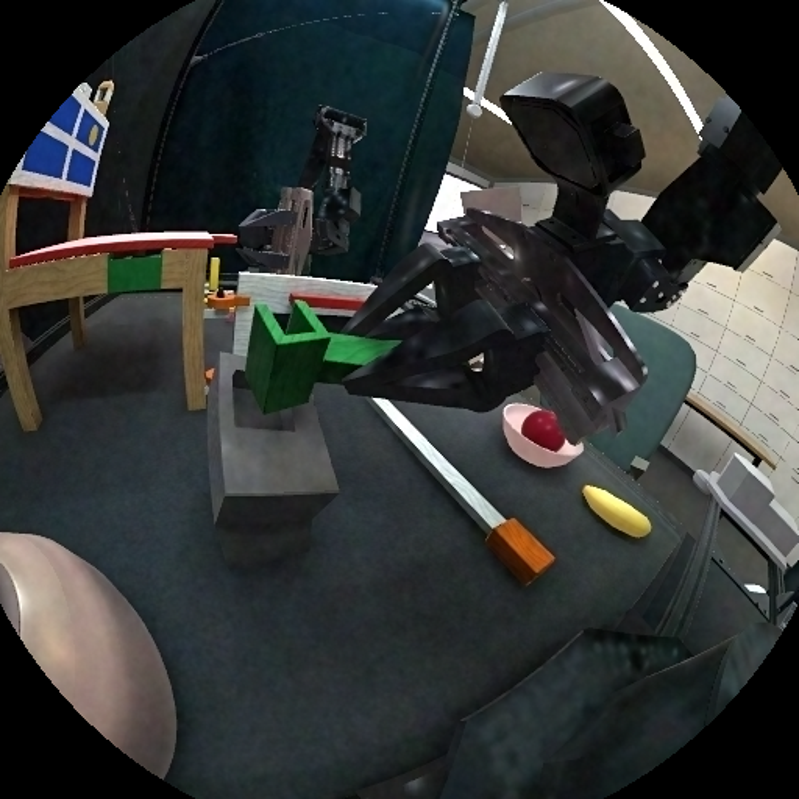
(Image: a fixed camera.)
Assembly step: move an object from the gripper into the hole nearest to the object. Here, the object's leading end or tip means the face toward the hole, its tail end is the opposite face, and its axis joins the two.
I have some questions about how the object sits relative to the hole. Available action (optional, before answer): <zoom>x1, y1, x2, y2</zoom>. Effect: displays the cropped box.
<zoom>190, 320, 360, 490</zoom>
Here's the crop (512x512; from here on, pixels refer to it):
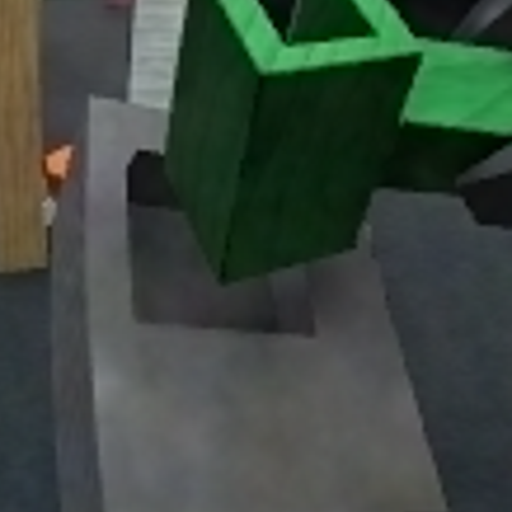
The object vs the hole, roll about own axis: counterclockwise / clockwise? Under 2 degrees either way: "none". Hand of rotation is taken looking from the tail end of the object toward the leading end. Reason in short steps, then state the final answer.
Across its leading end, its midline runs from [185, 217] to [316, 187]
Matched to the hole, that would run from [181, 201] to [322, 202]
So it's rolled about 16° counterclockwise
So: Counterclockwise
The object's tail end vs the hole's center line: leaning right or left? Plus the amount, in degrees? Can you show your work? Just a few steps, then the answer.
Leading end at [252, 201]
30 mm back along its center line: [287, 52]
If it were straight, that would be at [326, 59]
The difference has a component of 36.9 px left
At about 7.12 px/mm, that's 36.9 / 7.12 = 5.2 mm
Its tail end leans asin(5.2 / 30) = 10° that way, so its leading end points right
So: Left, 10 degrees
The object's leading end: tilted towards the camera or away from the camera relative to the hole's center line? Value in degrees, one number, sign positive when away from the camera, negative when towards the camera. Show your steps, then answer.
If it were straight, the object would be seen about 47° from end-on
It's seen about 43° from end-on
Its tail end leans 47 - 43 = 4° towards the camera, so its leading end points away from the camera
So: 4
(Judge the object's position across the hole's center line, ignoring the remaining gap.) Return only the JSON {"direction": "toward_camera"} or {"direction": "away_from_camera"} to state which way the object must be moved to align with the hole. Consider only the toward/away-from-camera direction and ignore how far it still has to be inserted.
{"direction": "toward_camera"}
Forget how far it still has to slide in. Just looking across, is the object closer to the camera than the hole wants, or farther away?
farther away
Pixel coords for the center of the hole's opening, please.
[216, 239]
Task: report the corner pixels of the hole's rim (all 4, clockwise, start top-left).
[125, 147], [285, 173], [318, 337], [133, 322]
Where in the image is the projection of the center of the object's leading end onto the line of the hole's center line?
[223, 223]
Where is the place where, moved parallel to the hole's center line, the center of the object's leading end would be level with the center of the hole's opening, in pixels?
[244, 217]
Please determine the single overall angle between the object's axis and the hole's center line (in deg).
11 degrees
